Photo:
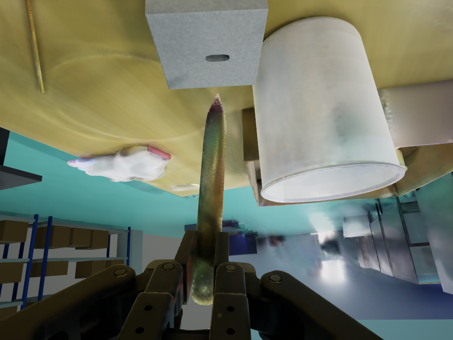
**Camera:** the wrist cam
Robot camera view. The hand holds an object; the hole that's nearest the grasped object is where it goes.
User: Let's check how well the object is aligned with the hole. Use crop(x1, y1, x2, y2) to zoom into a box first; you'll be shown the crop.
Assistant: crop(120, 30, 280, 190)
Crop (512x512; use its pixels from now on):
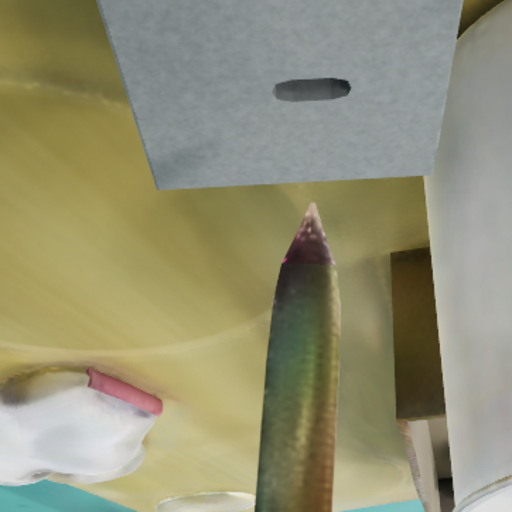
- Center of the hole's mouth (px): [311, 90]
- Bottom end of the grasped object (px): [312, 202]
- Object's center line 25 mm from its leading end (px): [305, 308]
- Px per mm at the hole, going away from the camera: 3.1
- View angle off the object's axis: 60 degrees
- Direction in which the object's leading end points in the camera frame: [0.05, -0.96, 0.26]
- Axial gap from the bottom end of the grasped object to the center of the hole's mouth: 29.7 mm
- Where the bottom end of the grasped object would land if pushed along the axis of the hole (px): [305, 90]
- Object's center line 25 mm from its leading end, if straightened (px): [319, 305]

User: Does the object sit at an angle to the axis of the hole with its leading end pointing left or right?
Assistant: Right

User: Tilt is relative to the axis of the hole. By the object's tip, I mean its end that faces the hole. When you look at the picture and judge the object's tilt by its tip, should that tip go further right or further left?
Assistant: The tip should go further left.

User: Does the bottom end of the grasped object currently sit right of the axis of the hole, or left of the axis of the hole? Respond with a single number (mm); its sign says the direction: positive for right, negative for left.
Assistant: -1.5

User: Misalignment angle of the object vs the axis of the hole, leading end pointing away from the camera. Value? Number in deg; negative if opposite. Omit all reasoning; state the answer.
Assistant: -3

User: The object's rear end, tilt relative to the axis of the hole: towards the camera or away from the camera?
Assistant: Away
